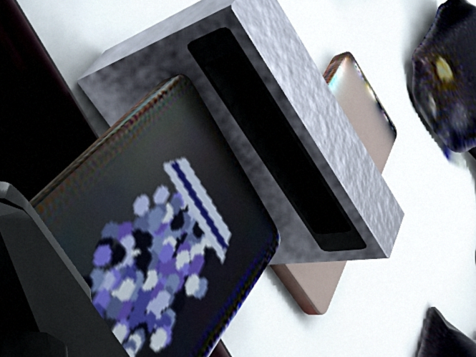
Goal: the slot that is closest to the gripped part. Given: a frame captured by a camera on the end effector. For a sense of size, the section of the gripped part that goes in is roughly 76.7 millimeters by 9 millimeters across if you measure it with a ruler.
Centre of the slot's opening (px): [279, 150]
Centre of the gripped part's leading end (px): [227, 158]
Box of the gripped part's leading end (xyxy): [170, 71, 283, 237]
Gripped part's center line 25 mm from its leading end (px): [195, 197]
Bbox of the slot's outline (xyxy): [202, 50, 352, 234]
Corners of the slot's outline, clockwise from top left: [202, 64], [237, 50], [352, 231], [315, 234]
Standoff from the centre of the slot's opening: 7 mm
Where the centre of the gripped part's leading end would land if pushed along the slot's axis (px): [234, 147]
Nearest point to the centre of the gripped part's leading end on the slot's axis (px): [273, 162]

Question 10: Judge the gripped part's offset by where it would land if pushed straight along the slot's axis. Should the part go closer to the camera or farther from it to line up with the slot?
Closer

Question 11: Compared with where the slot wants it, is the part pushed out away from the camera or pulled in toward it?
Pushed out

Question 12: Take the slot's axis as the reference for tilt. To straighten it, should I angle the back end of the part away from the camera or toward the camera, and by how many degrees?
Away from the camera, 4 degrees

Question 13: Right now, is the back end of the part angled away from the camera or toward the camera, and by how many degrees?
Toward the camera, 4 degrees

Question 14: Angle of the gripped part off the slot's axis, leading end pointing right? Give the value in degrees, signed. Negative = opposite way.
5

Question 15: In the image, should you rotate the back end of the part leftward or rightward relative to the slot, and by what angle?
Rightward, 5°

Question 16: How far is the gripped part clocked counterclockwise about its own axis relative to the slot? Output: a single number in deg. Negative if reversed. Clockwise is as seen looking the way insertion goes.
1
